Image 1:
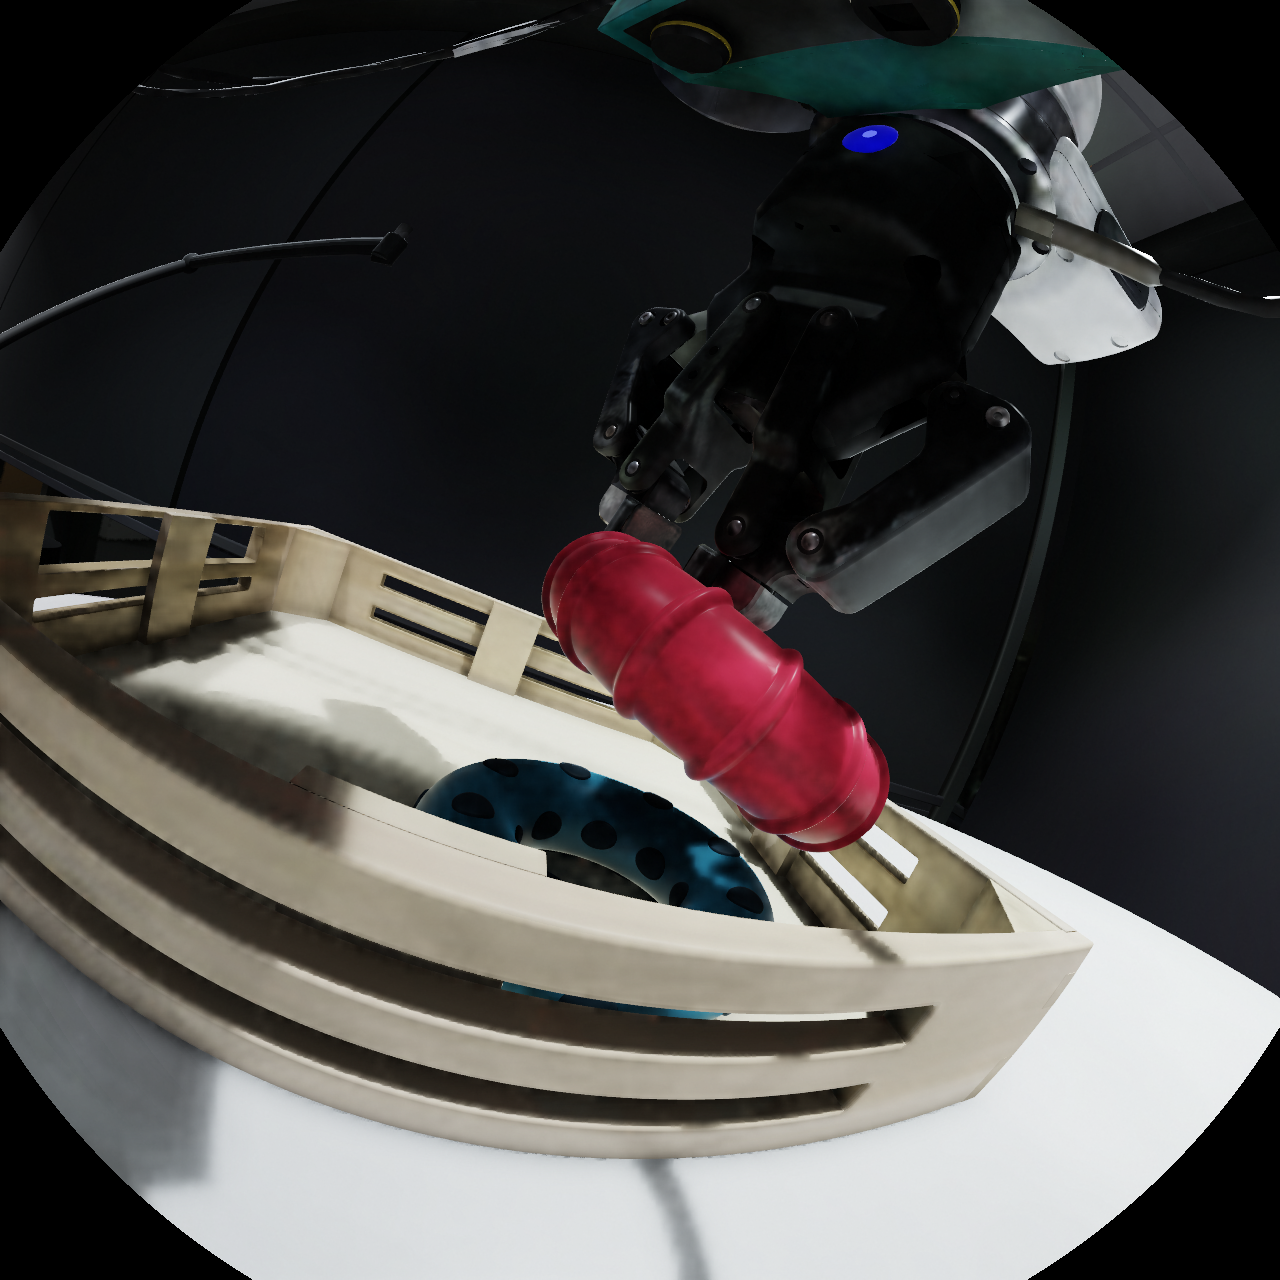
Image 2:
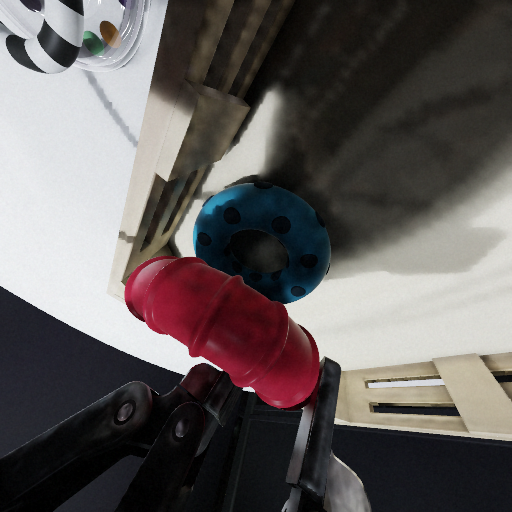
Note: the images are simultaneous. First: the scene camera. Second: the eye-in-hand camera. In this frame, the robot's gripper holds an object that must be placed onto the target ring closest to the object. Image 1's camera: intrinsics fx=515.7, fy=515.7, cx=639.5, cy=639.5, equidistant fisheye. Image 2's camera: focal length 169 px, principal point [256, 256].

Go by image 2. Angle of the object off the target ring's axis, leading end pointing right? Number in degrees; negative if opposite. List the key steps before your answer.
Leading end at [236, 305]
20 mm back along its center line: [215, 341]
If it were straight, that would be at [222, 340]
The difference has a component of 6.1 px left
At about 2.09 px/mm, that's 6.1 / 2.09 = 2.9 mm
Its rear end leans asin(2.9 / 20) = 8° that way, so its leading end points right
Answer: 8

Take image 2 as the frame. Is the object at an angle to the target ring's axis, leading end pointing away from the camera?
no

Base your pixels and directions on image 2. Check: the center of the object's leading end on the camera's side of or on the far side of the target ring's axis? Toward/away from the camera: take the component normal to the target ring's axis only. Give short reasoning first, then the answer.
Image 2: leading end at [236, 305], target ring at [252, 267]
Image 1: leading end at [675, 736], target ring at [616, 829]
Let g be the gap along the axis, d the offset away from image 2's camera, and s the offset to the right in image 2
s ≈ 0.2 mm
In image 2 it looks 22.6 mm out along the axis: 0.7 g + 0.71 d = 22.6
In image 1 it looks 3.9 mm across the axis (right is positive): 0.75 d - 0.66 s = 3.9
Solving: g = 26.8 mm, d = 5.4 mm
Answer: far side
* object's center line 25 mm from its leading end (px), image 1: [743, 657]
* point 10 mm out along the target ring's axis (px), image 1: [632, 795]
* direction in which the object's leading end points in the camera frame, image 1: [-0.66, 0.75, 0.02]
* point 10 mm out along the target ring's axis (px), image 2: [247, 278]
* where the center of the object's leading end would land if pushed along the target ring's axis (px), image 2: [250, 272]
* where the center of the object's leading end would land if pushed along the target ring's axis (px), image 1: [633, 830]

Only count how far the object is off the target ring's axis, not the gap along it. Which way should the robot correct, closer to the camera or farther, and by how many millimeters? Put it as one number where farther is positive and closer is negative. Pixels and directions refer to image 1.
-3.6 mm

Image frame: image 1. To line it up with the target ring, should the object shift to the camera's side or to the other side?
the camera's side
